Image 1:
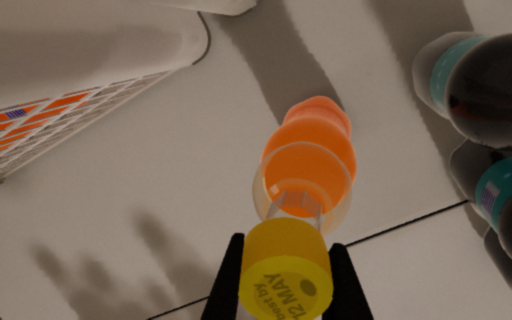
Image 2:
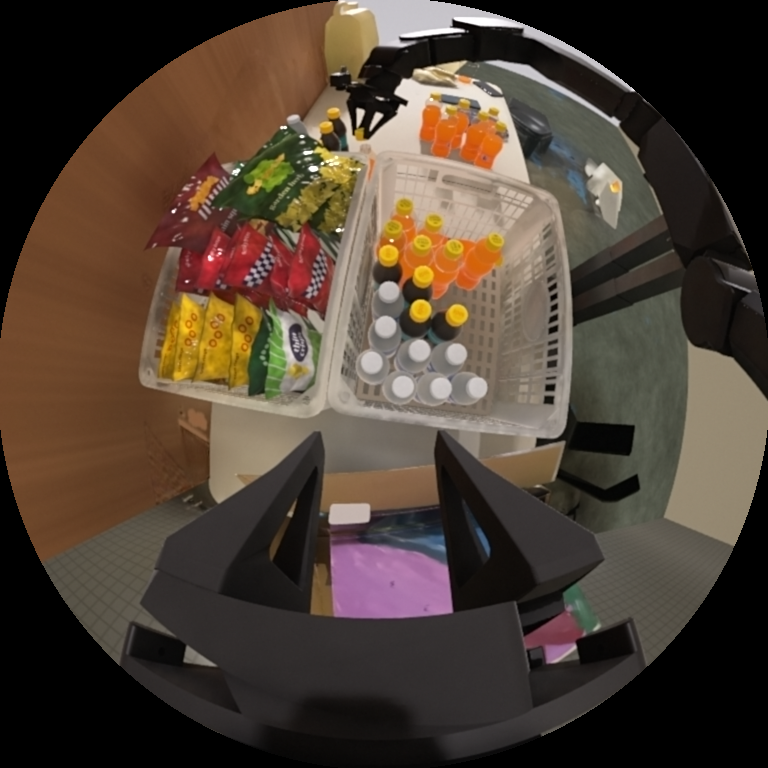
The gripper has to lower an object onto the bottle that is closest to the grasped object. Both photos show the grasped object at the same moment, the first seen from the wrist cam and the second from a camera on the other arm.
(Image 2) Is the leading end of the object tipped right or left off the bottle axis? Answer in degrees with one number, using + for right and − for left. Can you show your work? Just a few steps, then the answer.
Leading end at (363,138)
10 mm back along its center line: (362,134)
If it were straight, that would be at (362,134)
The difference has a component of 0.2 px left
At about 0.54 px/mm, that's 0.2 / 0.54 = 0.4 mm
Its rear end leans asin(0.4 / 10) = 2° that way, so its leading end points right
=> 2
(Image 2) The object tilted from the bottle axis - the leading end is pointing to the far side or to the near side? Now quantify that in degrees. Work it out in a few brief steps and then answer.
If it were straight, the object would be seen about 55° from end-on
It's seen about 67° from end-on
Its rear end leans 67 - 55 = 12° to the far side, so its leading end points to the near side
=> 12° to the near side
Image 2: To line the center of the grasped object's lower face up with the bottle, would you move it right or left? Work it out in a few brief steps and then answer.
Leading end at (363,138), bottle at (365,146)
Gap along the axis ≈ 25.3 mm
Pushed straight on, it lands at (363,147)
Its miss has a component of 1.9 px left
Scale that way ≈ 0.52 px/mm
Offset = 1.9 / 0.52 = 3.7 mm
=> right
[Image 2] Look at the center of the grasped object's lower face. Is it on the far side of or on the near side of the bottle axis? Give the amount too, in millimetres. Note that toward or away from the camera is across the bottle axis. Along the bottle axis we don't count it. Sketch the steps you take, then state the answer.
Image 2: leading end at (363,138), bottle at (365,146)
Image 1: leading end at (284,251), bottle at (292,229)
Let g be the gap along the axis, d the offset away from image 2's camera, and s the offset to the right in image 2
s ≈ -3.6 mm
In image 2 it looks 17.6 mm out along the axis: 0.8 g + 0.6 d = 17.6
In image 1 it looks -1.0 mm across the axis (right is positive): 0.78 d - 0.62 s = -1.0
Solving: g = 25.1 mm, d = -4.1 mm
=> 4.1 mm to the near side
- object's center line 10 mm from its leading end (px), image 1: (284,273)
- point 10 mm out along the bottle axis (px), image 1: (289,242)
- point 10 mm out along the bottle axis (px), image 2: (365,142)
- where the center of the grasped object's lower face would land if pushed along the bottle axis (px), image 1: (292,216)
